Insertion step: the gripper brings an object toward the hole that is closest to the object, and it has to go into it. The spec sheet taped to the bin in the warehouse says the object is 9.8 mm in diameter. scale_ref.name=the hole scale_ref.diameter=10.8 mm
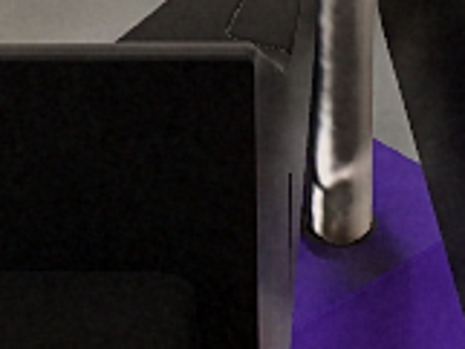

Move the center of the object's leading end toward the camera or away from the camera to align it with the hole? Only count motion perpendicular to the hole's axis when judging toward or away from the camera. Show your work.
Leading end at x=338, y=231, hole at x=336, y=220
Gap along the axis ≈ 2.4 mm
Pushed straight in, it lands at x=338, y=245
Its miss has a component of 25.0 px toward the camera
Scale that way ≈ 3.98 px/mm
Offset = 25.0 / 3.98 = 6.3 mm
Final answer: away

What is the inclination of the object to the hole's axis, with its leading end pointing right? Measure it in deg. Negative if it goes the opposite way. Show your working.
Leading end at x=338, y=231
30 mm back along its center line: x=340, y=46
If it were straight, that would be at x=335, y=43
The difference has a component of 4.4 px right
At about 6.65 px/mm, that's 4.4 / 6.65 = 0.7 mm
Its rear end leans asin(0.7 / 30) = 1° that way, so its leading end points left
Final answer: -1

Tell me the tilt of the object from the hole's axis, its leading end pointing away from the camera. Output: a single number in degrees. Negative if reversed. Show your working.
If it were straight, the object would be seen about 56° from end-on
It's seen about 54° from end-on
Its rear end leans 56 - 54 = 2° toward the camera, so its leading end points away from the camera
Final answer: 2

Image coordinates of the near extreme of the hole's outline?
x=337, y=242

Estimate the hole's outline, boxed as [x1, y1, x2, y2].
[303, 201, 370, 242]
